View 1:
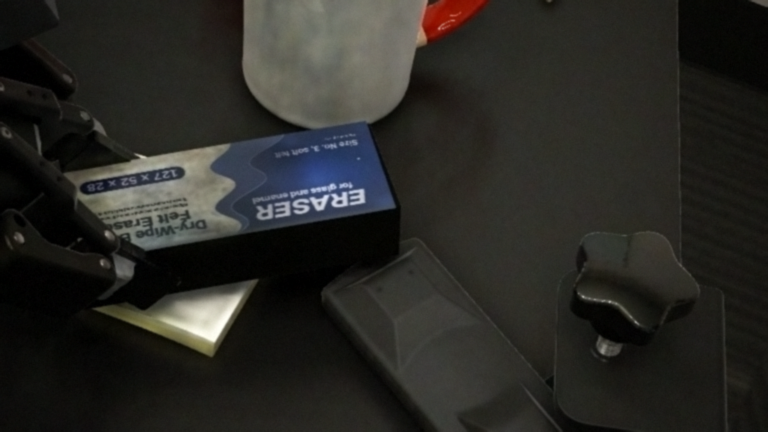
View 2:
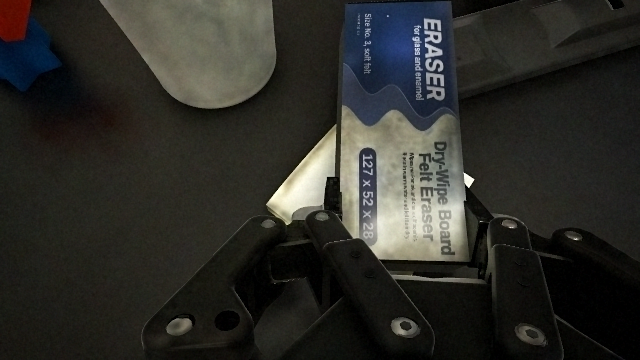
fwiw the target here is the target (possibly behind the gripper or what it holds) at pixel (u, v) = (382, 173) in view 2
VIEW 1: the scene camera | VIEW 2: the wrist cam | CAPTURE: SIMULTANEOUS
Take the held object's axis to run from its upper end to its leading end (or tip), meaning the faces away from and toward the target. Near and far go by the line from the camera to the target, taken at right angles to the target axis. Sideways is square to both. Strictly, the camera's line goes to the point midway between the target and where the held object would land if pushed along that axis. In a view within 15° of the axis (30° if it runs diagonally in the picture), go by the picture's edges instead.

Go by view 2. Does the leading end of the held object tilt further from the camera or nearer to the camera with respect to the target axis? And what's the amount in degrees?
Further, 7°
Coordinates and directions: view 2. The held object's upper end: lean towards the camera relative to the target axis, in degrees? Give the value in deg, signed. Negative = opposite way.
7
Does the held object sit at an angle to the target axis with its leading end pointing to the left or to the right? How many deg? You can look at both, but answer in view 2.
Right, 2°
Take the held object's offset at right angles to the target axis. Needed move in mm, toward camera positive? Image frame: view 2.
13.7 mm
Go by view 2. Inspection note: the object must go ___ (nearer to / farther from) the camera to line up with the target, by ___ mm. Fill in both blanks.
Nearer to, 13.7 mm
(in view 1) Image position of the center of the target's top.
(194, 248)
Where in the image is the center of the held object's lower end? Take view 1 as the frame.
(229, 235)
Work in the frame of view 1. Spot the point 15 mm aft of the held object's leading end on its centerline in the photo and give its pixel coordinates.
(227, 209)
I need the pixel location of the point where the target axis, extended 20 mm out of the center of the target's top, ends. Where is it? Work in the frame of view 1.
(196, 216)
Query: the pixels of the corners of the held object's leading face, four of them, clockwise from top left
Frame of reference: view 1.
(63, 215), (369, 164), (399, 256), (81, 311)
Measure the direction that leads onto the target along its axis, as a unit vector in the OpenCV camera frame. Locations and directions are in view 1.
[-0.10, 0.66, 0.75]
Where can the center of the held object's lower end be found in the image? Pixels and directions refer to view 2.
(388, 143)
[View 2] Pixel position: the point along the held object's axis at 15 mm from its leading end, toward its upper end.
(391, 130)
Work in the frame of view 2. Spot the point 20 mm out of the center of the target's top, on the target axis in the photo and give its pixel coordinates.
(389, 156)
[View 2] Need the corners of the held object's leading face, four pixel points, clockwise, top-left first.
(339, 39), (436, 38), (449, 274), (331, 269)
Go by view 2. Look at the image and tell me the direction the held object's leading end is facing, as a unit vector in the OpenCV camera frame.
[0.07, 0.30, 0.95]
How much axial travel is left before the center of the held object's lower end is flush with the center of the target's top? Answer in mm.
8.2 mm
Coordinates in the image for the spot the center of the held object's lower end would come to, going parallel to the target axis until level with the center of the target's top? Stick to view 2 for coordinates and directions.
(385, 150)
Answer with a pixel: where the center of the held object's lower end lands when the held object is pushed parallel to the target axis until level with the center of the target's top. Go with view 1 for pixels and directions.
(228, 248)
